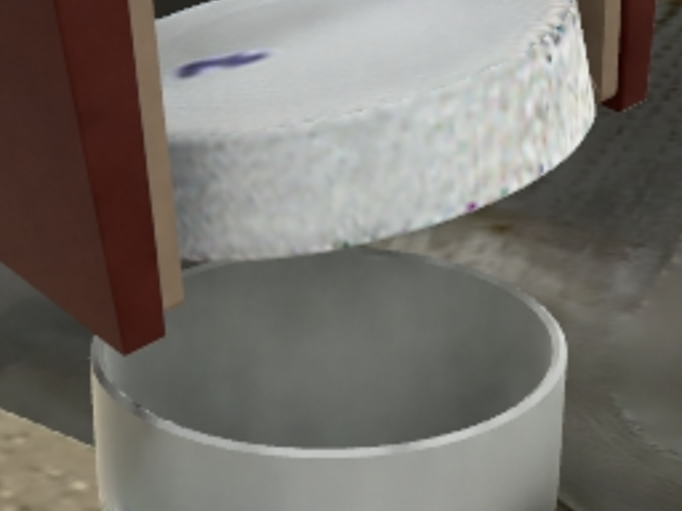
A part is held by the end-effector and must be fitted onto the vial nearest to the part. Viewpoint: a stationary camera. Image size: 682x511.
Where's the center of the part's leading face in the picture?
(335, 151)

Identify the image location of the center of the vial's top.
(331, 335)

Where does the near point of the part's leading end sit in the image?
(335, 252)

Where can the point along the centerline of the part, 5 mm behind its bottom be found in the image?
(323, 93)

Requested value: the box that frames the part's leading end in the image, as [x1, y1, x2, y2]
[76, 63, 595, 264]

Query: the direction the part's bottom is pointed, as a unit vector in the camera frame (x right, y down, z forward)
[0.17, 0.92, 0.35]

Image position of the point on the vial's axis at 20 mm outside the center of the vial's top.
(332, 104)

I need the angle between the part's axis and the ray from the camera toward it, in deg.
71

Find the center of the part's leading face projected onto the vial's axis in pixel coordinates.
(331, 168)

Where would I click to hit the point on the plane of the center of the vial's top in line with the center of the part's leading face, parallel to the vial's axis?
(334, 314)

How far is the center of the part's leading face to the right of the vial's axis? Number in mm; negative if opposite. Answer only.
0

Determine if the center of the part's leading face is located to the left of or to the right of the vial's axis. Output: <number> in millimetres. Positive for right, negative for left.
0

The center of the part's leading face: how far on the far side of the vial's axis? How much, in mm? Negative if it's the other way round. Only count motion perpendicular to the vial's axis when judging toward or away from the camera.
4

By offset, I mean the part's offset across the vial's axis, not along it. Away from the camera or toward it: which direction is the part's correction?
Toward the camera.

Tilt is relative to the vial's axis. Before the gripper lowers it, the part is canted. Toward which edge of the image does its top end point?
Left

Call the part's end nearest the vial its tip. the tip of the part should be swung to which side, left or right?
left

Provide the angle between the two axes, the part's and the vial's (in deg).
12
